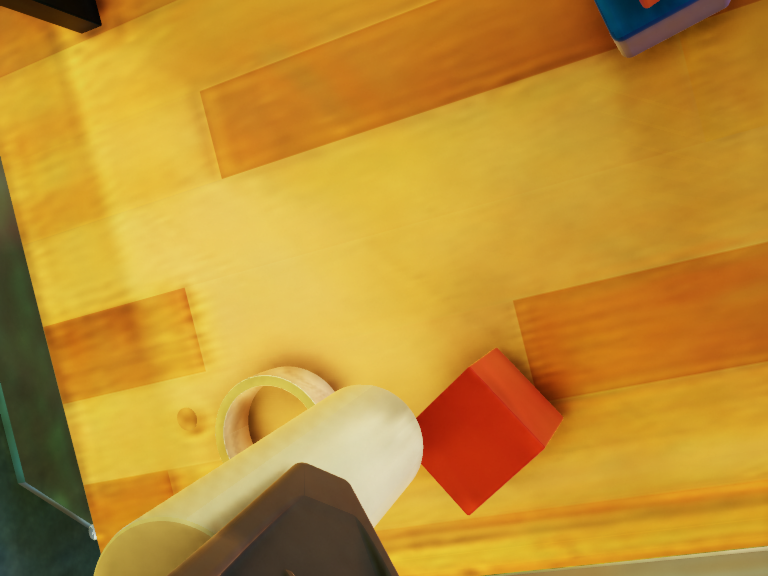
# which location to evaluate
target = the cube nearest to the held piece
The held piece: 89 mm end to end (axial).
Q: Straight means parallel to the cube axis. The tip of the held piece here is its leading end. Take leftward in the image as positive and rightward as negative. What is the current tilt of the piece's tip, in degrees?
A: 4.2°

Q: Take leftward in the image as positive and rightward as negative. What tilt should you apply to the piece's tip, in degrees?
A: -4.2°

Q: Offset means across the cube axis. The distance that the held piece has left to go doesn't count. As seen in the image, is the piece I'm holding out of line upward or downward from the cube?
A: upward

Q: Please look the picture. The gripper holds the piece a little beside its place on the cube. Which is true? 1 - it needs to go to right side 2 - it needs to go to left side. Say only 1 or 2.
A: 1

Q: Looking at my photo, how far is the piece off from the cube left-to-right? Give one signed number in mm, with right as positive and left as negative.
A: -19.8 mm

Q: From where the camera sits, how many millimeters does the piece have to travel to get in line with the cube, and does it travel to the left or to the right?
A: 19.8 mm, to the right
